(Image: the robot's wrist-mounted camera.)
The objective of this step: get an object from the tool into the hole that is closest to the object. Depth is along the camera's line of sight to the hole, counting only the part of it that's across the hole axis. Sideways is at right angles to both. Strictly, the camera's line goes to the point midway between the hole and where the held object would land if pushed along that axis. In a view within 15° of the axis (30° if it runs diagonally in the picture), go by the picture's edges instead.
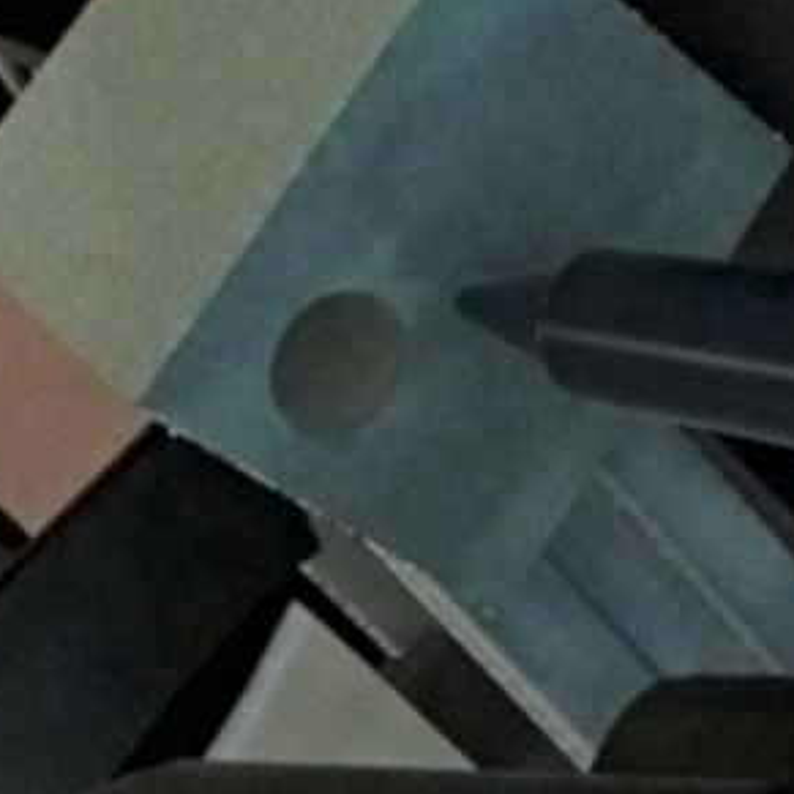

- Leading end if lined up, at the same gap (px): (401, 409)
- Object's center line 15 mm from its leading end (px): (605, 325)
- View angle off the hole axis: 34°
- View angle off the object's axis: 38°
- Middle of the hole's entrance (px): (339, 364)
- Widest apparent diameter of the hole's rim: 157 px
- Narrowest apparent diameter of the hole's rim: 125 px
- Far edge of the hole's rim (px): (391, 397)
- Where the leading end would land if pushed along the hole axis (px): (398, 261)
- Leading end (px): (462, 301)
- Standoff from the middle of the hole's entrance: 9.4 mm
